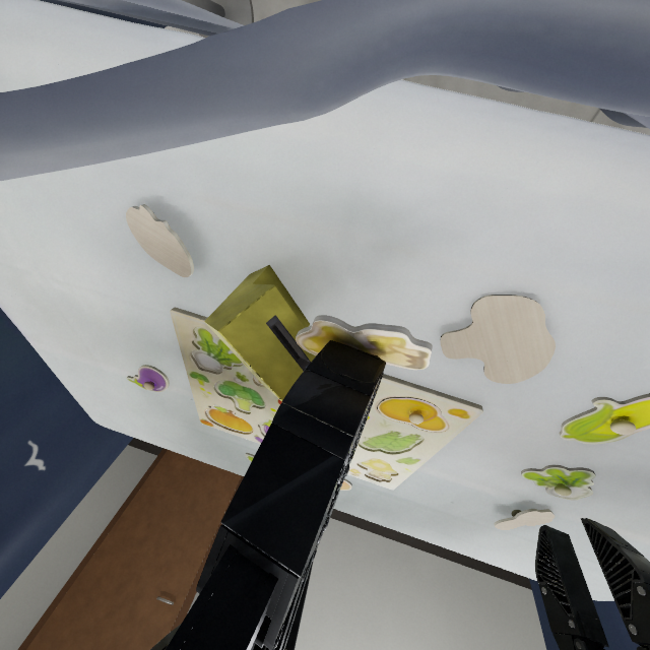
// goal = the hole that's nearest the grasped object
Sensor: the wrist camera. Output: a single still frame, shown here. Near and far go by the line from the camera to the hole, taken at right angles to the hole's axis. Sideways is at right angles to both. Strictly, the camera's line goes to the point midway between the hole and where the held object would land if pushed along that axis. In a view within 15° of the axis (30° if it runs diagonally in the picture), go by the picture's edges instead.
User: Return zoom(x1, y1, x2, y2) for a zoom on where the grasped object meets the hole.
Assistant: zoom(210, 250, 490, 530)
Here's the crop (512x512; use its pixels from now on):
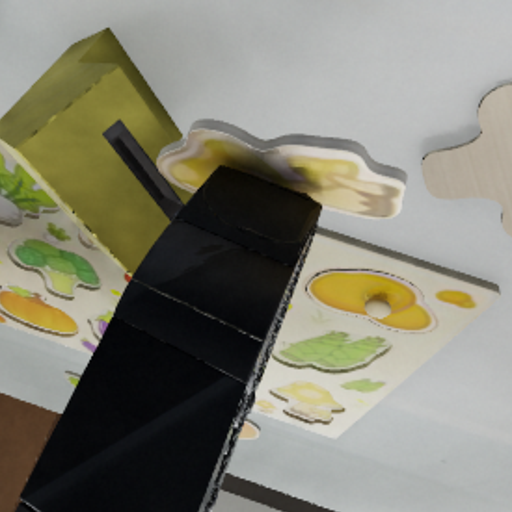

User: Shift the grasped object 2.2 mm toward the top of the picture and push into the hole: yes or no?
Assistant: No. That move goes the wrong way. Tilt the grasped object's rear end 16° toward the bottom of the picture and 10° nearer to the camera, pivoting on its leading end. Turn it 17° clockwise, as seen from its rear end. Move the grasped object 2.2 mm toward the bottom of the picture. Then guide it straight in.

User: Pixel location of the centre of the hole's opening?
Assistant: [148, 175]

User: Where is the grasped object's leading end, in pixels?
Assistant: [170, 176]

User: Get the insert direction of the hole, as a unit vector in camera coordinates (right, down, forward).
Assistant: [-0.56, -0.14, 0.82]

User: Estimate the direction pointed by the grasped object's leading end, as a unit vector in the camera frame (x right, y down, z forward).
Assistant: [-0.76, 0.05, 0.65]

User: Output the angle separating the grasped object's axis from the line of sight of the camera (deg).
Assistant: 45

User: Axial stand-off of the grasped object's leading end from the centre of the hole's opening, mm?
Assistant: 13.5 mm

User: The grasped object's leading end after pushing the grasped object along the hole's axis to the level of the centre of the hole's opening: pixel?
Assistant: [149, 167]

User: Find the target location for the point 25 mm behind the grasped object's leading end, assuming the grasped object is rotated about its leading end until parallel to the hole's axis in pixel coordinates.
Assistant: [218, 197]
